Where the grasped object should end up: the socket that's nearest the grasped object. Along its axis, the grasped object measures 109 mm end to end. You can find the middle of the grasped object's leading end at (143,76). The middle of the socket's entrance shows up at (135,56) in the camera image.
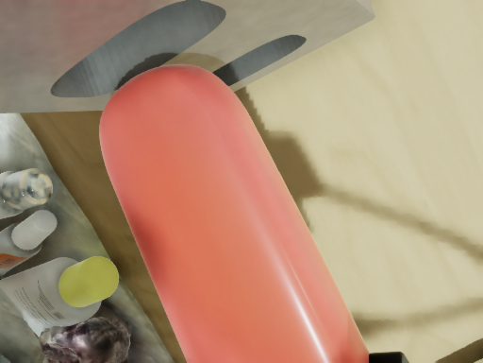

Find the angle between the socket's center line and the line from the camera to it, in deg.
69
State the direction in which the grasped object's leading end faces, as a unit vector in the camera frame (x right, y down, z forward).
[-0.41, -0.91, -0.09]
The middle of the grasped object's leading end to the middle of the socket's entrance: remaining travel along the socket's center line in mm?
3.0 mm
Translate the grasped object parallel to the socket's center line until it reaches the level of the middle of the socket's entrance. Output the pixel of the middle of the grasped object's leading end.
(138,62)
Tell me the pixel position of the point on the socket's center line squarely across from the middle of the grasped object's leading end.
(140,70)
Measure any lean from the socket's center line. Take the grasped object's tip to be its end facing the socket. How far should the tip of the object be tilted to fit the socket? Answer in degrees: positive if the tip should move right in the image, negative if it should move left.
+5°
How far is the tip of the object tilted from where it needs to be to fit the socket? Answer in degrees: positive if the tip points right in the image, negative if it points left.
-5°
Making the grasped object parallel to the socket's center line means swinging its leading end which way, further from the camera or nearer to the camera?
further
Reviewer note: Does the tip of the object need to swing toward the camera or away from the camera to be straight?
The tip needs to swing 5° away from the camera.
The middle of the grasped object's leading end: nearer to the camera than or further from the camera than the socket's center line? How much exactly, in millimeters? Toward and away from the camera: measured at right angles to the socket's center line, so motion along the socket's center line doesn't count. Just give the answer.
3.8 mm further
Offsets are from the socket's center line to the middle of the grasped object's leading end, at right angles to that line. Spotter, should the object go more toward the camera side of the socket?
Yes
